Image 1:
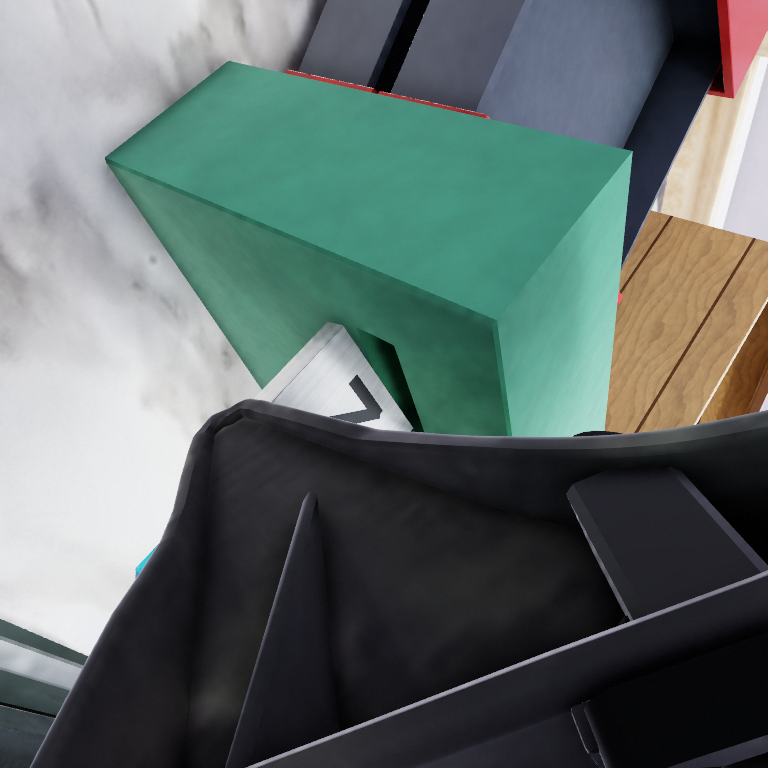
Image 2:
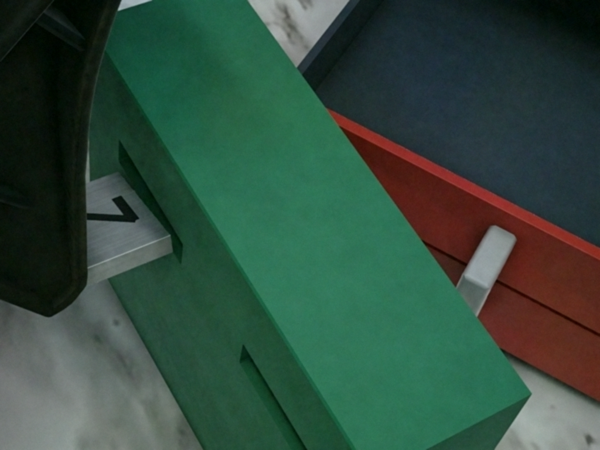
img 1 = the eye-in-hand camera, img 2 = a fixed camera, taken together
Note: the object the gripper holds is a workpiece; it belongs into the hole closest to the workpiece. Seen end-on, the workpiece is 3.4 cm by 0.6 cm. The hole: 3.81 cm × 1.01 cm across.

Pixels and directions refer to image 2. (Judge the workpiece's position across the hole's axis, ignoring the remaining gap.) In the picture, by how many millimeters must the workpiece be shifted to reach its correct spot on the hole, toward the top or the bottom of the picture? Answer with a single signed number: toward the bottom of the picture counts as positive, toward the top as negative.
-1.9 mm
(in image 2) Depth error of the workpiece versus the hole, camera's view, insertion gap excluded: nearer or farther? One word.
farther
